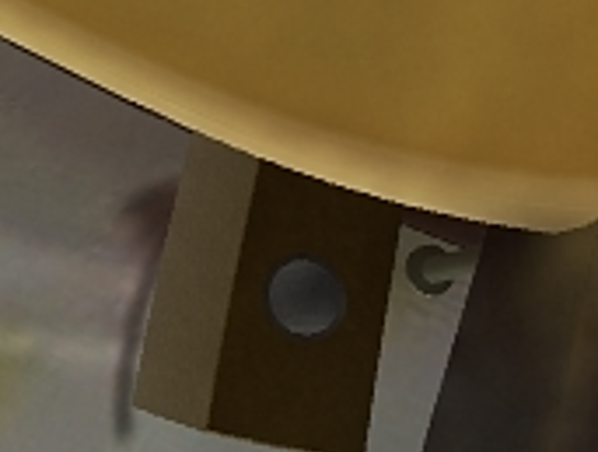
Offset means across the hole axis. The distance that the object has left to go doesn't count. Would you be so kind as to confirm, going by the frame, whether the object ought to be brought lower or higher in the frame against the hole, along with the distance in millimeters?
Lower, 0.7 mm
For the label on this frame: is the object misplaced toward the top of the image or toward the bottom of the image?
Top
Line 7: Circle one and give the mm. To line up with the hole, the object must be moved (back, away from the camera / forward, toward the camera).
Forward, toward the camera, 9.6 mm
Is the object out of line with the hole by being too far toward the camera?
No
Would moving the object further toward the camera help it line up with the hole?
Yes
